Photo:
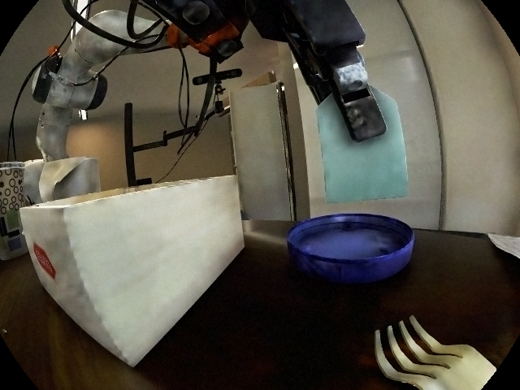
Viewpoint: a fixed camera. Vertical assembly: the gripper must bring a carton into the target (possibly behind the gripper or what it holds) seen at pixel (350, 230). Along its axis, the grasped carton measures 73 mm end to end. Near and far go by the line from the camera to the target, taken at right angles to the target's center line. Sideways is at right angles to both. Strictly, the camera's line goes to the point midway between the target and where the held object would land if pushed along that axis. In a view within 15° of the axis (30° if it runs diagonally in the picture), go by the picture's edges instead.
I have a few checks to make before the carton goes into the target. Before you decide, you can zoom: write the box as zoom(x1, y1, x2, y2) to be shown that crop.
zoom(240, 80, 500, 340)
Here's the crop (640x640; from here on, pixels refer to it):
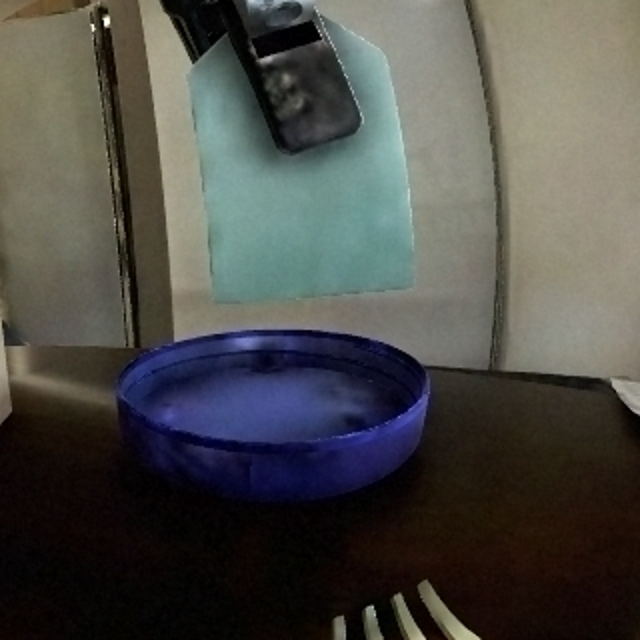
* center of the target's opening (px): (273, 371)
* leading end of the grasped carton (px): (304, 285)
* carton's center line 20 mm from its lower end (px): (298, 213)
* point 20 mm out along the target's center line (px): (274, 304)
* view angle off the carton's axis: 83 degrees
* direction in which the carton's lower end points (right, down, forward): [0.11, 0.99, 0.07]
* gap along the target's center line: 25.7 mm
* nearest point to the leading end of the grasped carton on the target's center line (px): (274, 284)
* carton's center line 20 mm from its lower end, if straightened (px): (301, 212)
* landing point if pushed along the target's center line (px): (302, 374)
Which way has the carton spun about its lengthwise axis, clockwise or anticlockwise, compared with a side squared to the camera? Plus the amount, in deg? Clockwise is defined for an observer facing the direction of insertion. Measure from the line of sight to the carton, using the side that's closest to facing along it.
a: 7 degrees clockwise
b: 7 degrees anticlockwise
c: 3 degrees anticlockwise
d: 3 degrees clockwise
b
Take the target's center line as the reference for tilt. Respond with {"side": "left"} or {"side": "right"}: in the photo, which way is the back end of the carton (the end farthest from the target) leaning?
{"side": "left"}
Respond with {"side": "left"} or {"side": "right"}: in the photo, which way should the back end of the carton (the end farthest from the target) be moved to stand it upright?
{"side": "right"}
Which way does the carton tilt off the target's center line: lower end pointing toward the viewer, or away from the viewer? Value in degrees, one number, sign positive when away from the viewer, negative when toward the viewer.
-3
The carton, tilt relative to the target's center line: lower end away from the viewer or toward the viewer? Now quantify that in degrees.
3 degrees toward
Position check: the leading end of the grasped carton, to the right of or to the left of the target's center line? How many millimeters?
8.7 mm right
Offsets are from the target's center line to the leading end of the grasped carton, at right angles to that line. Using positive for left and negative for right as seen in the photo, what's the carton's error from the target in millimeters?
-8.7 mm
